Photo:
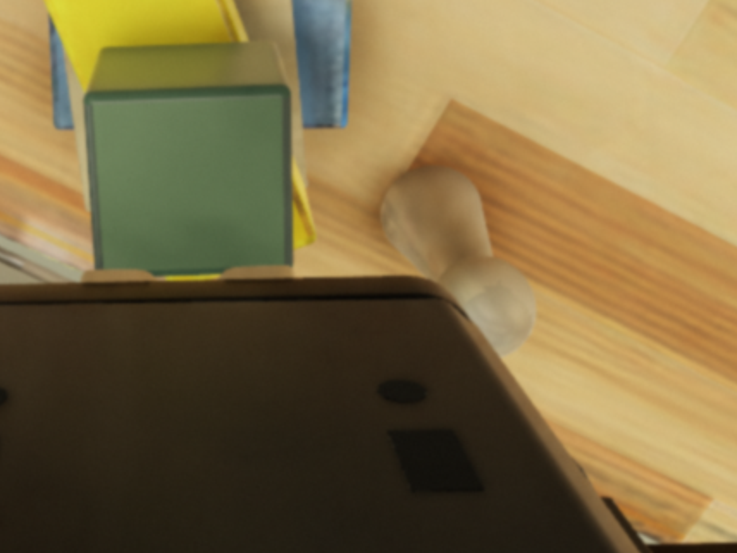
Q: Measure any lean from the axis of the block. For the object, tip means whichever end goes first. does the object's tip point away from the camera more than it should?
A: no

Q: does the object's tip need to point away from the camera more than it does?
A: yes

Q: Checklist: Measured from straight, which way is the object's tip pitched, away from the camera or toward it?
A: The tip is pitched 4° toward the camera.

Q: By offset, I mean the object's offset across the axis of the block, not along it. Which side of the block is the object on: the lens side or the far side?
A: the far side

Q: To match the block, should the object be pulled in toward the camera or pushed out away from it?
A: Pulled in
